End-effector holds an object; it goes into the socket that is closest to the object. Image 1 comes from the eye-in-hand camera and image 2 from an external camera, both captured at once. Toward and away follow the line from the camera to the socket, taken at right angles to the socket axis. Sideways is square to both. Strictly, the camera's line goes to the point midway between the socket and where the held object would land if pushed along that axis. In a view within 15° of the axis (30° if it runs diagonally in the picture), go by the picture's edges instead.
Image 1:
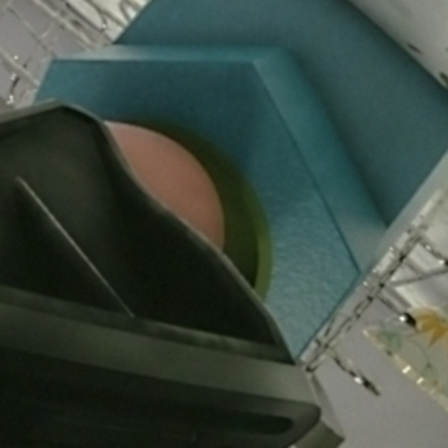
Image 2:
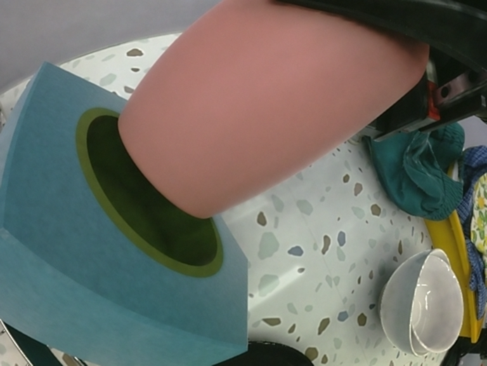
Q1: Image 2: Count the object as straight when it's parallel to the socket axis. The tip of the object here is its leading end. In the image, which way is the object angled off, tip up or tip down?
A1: Tip down
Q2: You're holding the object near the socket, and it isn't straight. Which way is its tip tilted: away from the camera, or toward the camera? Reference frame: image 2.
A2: toward
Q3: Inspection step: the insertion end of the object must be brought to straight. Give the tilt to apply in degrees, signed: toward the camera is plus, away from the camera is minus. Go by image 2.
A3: -1.8°
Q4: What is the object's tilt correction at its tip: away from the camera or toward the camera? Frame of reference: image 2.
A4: The tip needs 1.8° away from the camera.
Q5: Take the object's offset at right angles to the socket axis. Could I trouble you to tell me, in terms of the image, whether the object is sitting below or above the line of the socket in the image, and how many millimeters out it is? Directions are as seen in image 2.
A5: Above, 3.9 mm
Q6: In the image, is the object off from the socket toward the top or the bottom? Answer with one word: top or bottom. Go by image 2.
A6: top
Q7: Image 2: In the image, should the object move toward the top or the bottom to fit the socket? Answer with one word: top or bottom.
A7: bottom
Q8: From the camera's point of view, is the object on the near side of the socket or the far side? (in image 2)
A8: The far side.
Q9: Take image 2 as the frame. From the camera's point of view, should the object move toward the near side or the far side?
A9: Toward the near side.
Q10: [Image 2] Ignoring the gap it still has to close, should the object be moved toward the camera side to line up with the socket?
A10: Yes
